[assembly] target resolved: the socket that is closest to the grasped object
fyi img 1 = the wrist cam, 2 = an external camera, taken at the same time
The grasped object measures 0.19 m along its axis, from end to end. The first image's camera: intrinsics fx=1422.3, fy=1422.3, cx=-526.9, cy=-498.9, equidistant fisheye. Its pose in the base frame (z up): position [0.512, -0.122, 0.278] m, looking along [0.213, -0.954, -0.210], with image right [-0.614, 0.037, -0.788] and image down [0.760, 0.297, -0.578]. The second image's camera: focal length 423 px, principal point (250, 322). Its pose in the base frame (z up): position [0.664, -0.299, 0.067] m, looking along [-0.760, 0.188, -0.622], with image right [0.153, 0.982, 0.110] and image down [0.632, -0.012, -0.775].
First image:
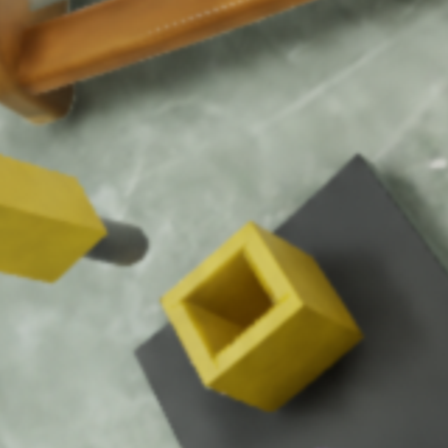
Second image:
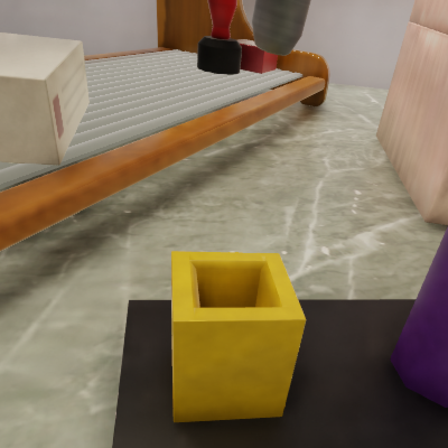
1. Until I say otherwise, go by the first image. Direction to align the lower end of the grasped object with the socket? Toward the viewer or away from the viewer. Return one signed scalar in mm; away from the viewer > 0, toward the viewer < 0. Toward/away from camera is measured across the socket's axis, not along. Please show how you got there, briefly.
The first image: leading end at (137, 247), socket at (228, 302)
The second image: leading end at (272, 49), socket at (233, 282)
Let g be the gap along the axis, d the offset away from the first image's camera, and s the offset downward in the first image
s ≈ -1.3 mm
In the first image it looks 20.9 mm out along the axis: 0.57 g + 0.82 d = 20.9
In the second image it looks 37.1 mm out along the axis: 0.84 g - 0.32 d - 0.45 s = 37.1
Solving: g = 42.0 mm, d = -3.7 mm
Answer: 3.7
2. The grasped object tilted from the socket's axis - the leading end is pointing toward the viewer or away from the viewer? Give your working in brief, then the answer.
Leading end at (137, 247)
30 mm back along its center line: (36, 223)
If it were straight, that would be at (44, 198)
The difference has a component of 4.6 px toward the viewer
At about 4.07 px/mm, that's 4.6 / 4.07 = 1.1 mm
Its back end leans asin(1.1 / 30) = 2° that way, so its leading end points away from the viewer
Answer: Away
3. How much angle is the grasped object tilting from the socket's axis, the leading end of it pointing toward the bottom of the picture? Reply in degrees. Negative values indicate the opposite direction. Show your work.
Leading end at (137, 247)
30 mm back along its center line: (36, 223)
If it were straight, that would be at (44, 198)
The difference has a component of 25.8 px toward the bottom of the picture
At about 5.85 px/mm, that's 25.8 / 5.85 = 4.4 mm
Its back end leans asin(4.4 / 30) = 8° that way, so its leading end points toward the top of the picture
Answer: -8
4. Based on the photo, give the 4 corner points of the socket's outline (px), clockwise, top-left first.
(182, 300), (242, 248), (277, 304), (213, 357)
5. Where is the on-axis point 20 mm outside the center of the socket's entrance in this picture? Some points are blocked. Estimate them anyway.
(180, 278)
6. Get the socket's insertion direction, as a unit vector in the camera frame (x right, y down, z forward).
[0.79, 0.58, 0.21]
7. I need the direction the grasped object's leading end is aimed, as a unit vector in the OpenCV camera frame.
[0.85, 0.45, 0.28]
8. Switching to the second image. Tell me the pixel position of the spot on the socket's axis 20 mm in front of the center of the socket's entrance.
(242, 192)
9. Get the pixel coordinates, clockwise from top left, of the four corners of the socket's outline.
(191, 261), (264, 262), (279, 305), (196, 306)
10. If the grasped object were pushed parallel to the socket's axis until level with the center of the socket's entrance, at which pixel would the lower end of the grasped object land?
(245, 275)
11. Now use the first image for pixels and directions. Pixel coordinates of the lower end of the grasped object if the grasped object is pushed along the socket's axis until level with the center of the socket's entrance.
(244, 303)
